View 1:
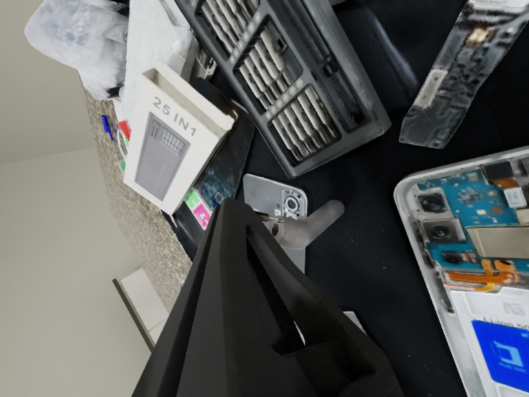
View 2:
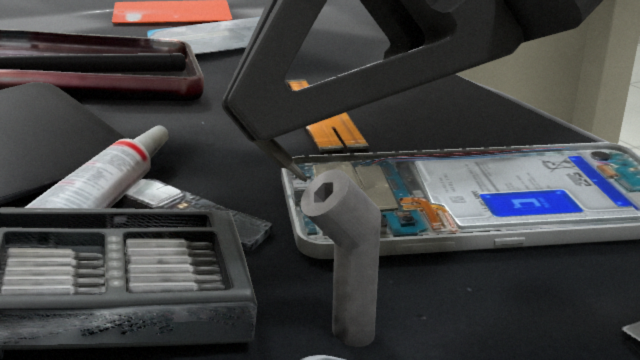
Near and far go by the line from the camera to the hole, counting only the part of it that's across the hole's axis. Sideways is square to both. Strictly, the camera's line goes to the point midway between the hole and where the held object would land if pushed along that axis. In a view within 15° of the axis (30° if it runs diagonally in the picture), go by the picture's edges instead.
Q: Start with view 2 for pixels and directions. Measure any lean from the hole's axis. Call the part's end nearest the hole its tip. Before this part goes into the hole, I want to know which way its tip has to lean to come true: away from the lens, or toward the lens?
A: Toward the lens
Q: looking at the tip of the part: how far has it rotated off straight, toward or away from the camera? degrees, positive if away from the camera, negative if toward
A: +4.4°
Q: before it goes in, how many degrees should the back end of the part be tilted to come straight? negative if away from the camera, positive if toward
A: -4.4°
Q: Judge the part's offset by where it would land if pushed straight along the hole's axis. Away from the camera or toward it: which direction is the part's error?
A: Away from the camera.
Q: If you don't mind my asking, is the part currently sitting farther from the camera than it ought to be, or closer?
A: farther
